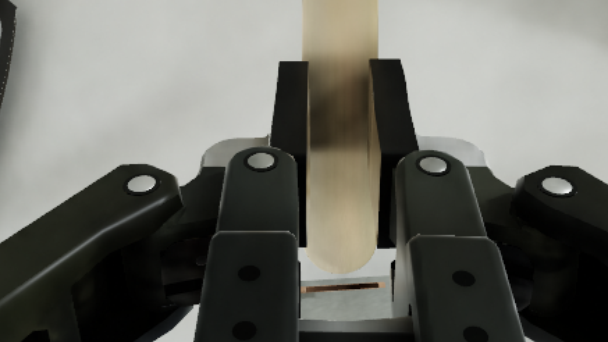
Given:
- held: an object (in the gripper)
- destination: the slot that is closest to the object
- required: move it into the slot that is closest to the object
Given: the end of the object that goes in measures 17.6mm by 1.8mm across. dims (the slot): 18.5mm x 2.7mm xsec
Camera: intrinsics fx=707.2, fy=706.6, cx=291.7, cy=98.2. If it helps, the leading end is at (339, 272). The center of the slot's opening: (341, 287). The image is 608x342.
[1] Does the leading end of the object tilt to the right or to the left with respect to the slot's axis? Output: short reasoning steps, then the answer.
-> Leading end at (339, 272)
50 mm back along its center line: (340, 70)
If it were straight, that would be at (324, 70)
The difference has a component of 15.9 px to the right
At about 4.46 px/mm, that's 15.9 / 4.46 = 3.6 mm
Its rear end leans asin(3.6 / 50) = 4° that way, so its leading end points to the left
=> left

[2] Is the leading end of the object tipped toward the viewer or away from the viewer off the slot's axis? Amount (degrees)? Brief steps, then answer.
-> If it were straight, the object would be seen about 62° from end-on
It's seen about 61° from end-on
Its rear end leans 62 - 61 = 1° toward the viewer, so its leading end points away from the viewer
=> 1° away

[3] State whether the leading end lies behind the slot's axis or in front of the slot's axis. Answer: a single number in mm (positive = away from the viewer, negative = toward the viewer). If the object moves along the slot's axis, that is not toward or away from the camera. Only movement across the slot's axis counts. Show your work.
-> Leading end at (339, 272), slot at (341, 287)
Gap along the axis ≈ 6.8 mm
Pushed straight in, it lands at (341, 298)
Its miss has a component of 10.6 px toward the viewer
Scale that way ≈ 2.04 px/mm
Offset = 10.6 / 2.04 = 5.2 mm
=> -5.2

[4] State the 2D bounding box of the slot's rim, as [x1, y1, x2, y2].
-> [305, 282, 379, 292]

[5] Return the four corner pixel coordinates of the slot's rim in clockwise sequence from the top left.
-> (305, 287), (378, 282), (379, 287), (305, 292)

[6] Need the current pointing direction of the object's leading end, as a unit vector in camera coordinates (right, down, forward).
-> [0.01, 0.97, 0.26]

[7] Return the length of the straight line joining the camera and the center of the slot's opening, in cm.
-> 18.4 cm

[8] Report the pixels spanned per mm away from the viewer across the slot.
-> 2.0
